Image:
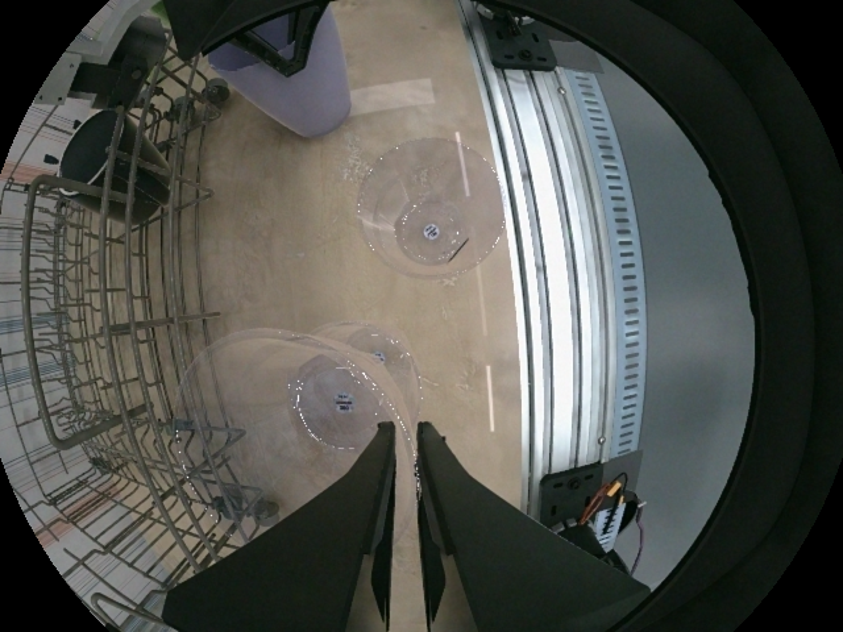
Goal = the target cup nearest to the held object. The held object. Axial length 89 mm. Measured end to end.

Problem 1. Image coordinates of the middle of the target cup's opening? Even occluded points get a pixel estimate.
(350, 392)
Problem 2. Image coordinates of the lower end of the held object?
(345, 401)
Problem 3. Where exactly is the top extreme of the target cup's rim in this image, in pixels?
(347, 324)
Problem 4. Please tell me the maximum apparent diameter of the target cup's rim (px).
134
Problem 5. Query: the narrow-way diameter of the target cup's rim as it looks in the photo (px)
120
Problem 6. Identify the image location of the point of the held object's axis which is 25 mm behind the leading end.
(333, 413)
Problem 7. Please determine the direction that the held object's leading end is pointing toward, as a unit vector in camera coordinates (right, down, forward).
[-0.01, 0.03, 1.00]
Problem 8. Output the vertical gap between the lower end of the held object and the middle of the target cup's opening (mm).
6
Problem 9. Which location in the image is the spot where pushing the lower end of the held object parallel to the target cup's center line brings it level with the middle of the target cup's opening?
(348, 397)
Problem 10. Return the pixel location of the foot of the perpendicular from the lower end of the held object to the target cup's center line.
(347, 396)
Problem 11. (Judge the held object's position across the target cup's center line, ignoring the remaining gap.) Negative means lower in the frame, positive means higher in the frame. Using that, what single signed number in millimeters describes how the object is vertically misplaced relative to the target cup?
-3 mm
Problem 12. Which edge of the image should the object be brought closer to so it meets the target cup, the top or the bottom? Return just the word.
top
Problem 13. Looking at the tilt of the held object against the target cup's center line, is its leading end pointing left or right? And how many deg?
3 degrees left
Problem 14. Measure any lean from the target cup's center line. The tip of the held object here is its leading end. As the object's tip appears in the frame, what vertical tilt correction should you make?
Tip tilted up
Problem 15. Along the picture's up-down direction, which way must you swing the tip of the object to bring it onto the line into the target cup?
Upward
